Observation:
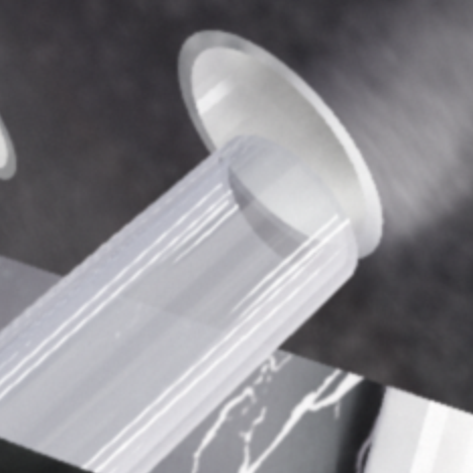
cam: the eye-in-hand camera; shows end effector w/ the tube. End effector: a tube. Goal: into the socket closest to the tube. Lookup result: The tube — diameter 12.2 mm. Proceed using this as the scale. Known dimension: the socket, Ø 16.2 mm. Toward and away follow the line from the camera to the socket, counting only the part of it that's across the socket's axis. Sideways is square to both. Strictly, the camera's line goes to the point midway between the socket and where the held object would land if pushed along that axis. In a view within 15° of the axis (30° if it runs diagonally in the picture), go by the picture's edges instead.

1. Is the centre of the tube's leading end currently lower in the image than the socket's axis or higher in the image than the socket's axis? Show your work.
Leading end at (285, 210), socket at (275, 146)
Gap along the axis ≈ 2.0 mm
Pushed straight in, it lands at (305, 192)
Its miss has a component of 54.7 px toward the bottom of the picture
Scale that way ≈ 14.87 px/mm
Offset = 54.7 / 14.87 = 3.7 mm
=> lower
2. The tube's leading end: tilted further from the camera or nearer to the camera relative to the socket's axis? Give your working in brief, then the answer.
If it were straight, the tube would be seen about 65° from end-on
It's seen about 60° from end-on
Its back end leans 65 - 60 = 5° nearer to the camera, so its leading end points further from the camera
=> further
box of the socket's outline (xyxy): [192, 47, 366, 243]
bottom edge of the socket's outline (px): (354, 239)
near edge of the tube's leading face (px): (322, 180)
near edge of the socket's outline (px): (316, 108)
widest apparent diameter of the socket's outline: 240 px
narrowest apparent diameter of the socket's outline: 104 px
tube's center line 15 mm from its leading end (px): (130, 350)
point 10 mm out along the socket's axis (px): (169, 236)
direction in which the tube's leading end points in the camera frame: [0.68, -0.49, 0.55]
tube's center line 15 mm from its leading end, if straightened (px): (123, 354)
